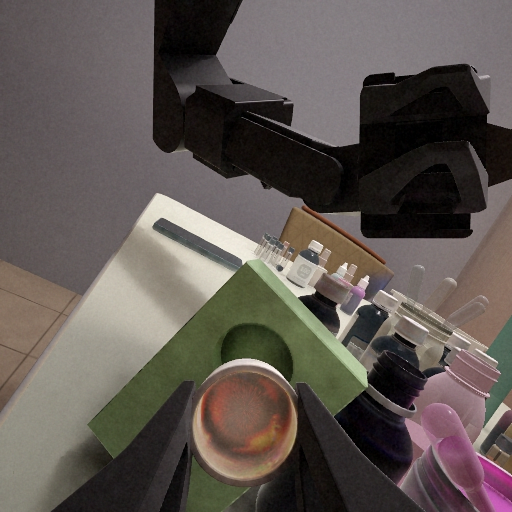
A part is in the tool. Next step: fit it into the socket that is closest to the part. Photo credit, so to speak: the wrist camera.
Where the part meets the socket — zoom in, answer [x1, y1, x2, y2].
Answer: [200, 260, 390, 450]
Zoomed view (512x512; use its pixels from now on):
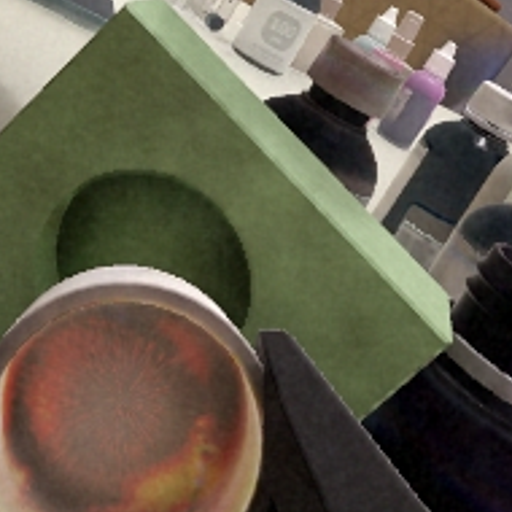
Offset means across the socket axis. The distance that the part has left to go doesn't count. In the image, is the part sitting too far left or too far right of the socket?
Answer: Right
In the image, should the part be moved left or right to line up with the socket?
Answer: Left
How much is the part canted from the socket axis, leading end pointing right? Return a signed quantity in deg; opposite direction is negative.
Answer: -15
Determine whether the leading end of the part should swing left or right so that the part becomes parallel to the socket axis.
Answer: right
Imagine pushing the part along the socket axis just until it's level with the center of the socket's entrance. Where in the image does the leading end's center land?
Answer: (188, 299)
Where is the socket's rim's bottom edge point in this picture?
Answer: (139, 391)
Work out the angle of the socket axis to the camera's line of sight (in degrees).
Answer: 22°
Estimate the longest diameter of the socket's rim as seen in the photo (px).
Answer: 229 px
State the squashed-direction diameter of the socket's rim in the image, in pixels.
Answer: 210 px
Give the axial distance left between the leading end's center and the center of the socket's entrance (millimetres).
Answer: 33.0 mm
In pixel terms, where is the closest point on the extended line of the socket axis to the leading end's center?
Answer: (61, 370)
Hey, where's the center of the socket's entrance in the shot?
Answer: (139, 280)
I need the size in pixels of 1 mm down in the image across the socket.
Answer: 7.2
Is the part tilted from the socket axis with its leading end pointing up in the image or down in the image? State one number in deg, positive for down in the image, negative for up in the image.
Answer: 7
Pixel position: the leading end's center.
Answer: (123, 396)
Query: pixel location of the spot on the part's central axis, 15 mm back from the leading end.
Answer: (122, 442)
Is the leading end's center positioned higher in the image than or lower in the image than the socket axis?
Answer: lower
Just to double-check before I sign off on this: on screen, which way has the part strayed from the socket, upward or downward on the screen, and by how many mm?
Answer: Downward, 2.1 mm
